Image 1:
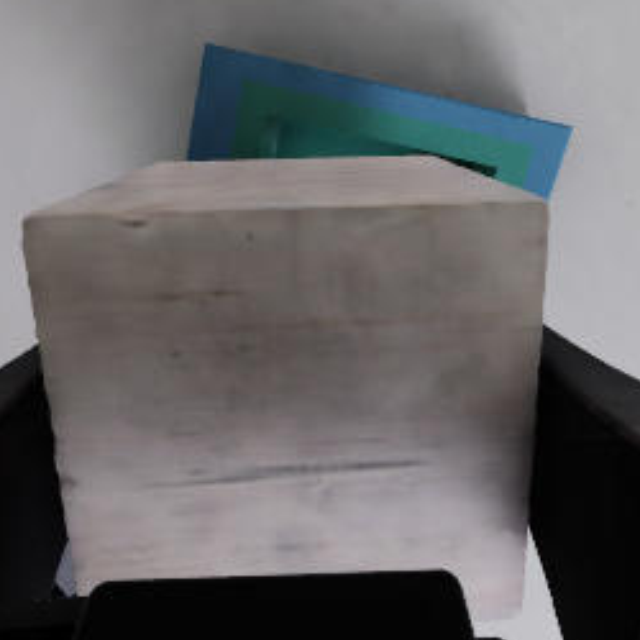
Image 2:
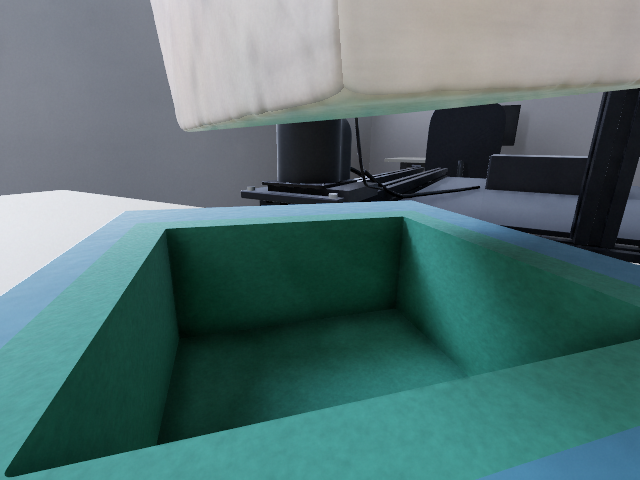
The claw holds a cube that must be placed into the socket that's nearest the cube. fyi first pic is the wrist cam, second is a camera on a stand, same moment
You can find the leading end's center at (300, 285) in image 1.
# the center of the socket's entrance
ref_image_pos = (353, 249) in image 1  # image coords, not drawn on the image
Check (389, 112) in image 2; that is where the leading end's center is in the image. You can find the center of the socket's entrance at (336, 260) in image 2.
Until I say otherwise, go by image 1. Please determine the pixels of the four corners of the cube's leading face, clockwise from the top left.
(159, 161), (431, 154), (426, 395), (181, 403)

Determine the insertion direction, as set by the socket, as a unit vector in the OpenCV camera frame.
[0.10, -0.23, 0.97]

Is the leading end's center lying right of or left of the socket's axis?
left

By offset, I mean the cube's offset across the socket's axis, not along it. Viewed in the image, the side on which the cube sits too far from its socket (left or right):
Left

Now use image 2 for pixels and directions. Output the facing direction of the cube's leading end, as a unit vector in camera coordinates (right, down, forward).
[0.09, 0.94, 0.34]

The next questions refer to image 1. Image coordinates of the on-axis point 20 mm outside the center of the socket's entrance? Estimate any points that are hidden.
(351, 265)

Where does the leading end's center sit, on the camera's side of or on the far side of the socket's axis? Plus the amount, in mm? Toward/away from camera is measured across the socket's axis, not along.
far side, 6.7 mm

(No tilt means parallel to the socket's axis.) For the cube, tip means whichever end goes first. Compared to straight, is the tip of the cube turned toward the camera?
No

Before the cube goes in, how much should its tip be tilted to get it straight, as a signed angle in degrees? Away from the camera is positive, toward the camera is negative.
-2°

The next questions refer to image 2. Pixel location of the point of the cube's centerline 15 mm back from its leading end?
(388, 36)

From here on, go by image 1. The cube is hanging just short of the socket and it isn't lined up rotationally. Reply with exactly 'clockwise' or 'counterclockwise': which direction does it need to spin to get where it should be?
clockwise

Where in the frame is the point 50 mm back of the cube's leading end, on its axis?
(298, 359)

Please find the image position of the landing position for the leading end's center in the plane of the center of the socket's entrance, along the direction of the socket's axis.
(311, 256)

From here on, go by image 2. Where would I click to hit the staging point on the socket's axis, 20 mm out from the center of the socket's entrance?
(338, 169)

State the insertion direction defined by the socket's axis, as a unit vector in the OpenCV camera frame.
[-0.01, 0.96, 0.28]

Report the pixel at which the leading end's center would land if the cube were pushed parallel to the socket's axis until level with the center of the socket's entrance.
(380, 247)

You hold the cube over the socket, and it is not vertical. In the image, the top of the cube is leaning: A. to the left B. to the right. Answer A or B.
A

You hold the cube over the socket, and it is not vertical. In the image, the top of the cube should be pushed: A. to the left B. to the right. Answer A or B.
B
